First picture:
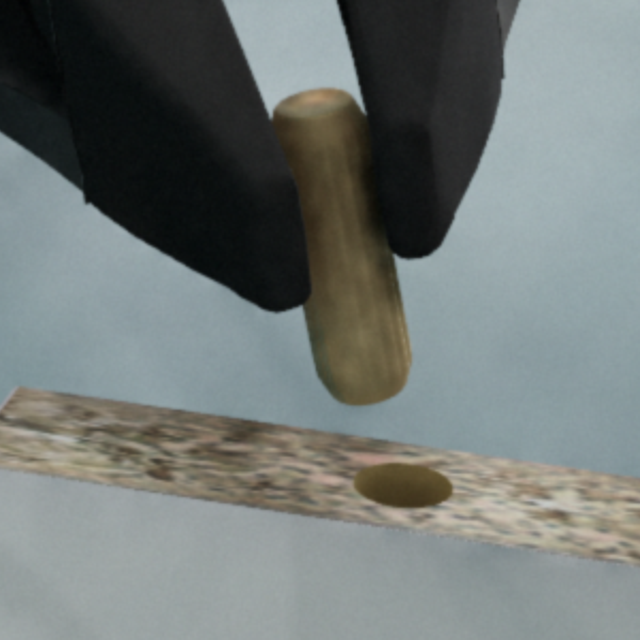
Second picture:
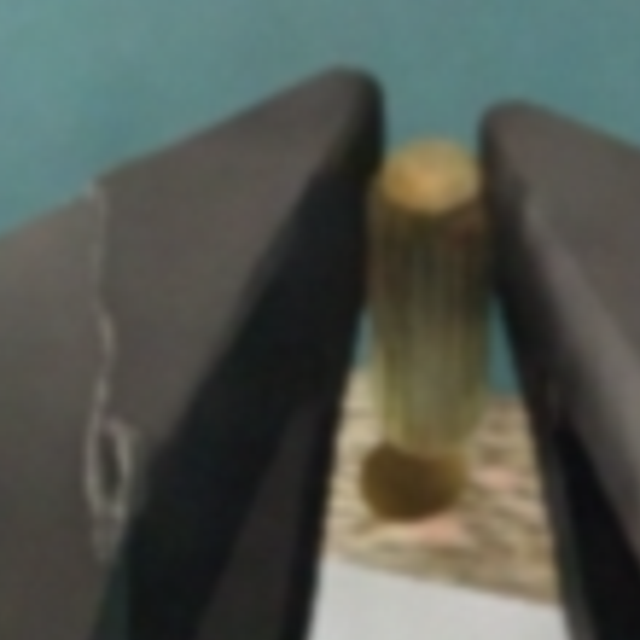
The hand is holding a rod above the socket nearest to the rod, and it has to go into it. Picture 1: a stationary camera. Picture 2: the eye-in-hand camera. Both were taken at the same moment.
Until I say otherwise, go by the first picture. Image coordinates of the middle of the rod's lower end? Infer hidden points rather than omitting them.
(369, 388)

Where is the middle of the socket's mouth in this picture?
(403, 486)

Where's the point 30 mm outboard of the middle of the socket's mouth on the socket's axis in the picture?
(437, 134)

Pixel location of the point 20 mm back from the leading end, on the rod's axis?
(324, 159)

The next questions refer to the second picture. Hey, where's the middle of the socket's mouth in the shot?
(413, 475)

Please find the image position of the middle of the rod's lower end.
(428, 421)

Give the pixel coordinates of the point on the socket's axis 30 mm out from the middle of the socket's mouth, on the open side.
(290, 191)

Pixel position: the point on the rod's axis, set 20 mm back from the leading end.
(431, 224)

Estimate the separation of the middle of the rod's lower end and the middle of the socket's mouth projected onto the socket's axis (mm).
8 mm

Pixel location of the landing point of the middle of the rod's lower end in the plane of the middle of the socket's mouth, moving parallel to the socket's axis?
(457, 489)

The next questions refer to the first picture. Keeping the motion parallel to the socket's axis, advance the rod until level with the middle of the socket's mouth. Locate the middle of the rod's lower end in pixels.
(361, 476)

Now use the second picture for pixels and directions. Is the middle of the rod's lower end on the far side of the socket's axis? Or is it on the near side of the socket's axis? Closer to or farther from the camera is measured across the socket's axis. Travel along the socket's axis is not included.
Near side

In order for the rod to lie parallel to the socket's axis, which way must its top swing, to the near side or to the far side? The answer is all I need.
Far side

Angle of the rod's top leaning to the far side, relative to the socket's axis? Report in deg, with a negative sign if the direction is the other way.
-6

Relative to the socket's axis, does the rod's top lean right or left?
Right

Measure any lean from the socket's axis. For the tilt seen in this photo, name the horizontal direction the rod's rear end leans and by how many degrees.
Right, 14°

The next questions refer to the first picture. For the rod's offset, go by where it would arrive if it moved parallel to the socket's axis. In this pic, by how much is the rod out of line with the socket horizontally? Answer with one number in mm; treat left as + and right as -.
+3 mm

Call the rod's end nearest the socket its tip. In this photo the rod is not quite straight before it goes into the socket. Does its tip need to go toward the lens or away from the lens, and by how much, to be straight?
Toward the lens, 3°
